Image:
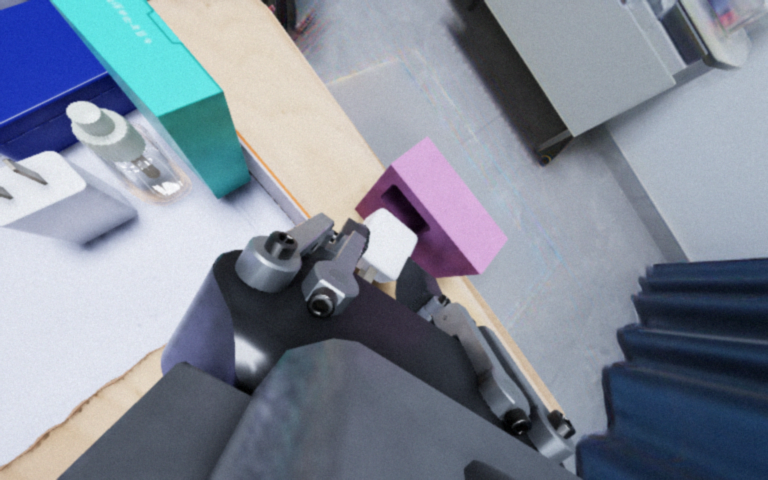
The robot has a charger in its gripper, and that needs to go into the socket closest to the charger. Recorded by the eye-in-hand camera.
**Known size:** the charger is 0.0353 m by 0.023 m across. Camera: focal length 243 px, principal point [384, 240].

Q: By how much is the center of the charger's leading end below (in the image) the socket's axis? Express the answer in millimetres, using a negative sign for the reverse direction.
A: 1.6

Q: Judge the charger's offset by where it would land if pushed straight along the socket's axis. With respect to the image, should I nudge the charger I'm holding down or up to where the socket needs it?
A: up

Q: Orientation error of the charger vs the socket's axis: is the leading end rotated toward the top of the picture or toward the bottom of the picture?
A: Up

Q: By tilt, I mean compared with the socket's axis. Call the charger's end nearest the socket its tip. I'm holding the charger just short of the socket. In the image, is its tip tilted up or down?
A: Up

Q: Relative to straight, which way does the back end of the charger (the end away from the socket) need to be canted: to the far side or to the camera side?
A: Far side

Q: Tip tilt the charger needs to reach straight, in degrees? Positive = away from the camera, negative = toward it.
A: -6°

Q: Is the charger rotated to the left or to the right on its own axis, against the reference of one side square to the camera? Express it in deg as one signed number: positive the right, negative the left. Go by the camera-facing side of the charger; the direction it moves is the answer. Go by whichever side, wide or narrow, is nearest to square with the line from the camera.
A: 20

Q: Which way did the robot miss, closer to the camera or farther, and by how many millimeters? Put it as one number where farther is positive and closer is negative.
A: +10.8 mm

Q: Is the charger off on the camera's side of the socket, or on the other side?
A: the other side

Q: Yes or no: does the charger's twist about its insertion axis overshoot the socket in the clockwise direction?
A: Yes

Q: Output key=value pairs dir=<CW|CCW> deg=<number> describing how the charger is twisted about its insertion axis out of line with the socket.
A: dir=CW deg=5
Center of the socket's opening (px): [404, 212]
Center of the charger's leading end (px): [393, 225]
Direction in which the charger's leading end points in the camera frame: [0.43, -0.77, 0.47]
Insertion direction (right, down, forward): [0.67, -0.62, 0.40]
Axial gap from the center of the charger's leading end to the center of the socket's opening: 7.0 mm
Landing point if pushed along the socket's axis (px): [400, 219]
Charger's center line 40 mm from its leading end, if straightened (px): [352, 262]
